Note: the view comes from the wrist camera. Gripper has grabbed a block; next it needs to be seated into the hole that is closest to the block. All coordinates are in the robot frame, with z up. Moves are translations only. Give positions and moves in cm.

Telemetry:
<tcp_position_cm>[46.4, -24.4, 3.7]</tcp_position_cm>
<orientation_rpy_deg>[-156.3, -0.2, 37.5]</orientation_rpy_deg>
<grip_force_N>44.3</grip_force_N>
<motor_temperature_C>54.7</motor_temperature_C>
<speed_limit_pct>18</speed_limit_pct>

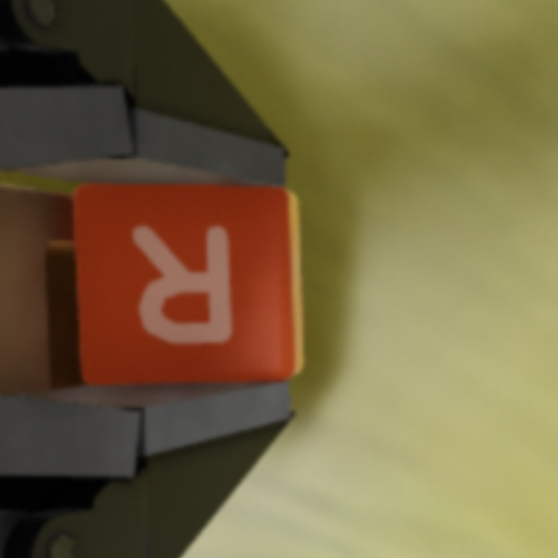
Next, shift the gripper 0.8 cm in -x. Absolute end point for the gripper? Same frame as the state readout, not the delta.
[45.6, -24.4, 3.7]
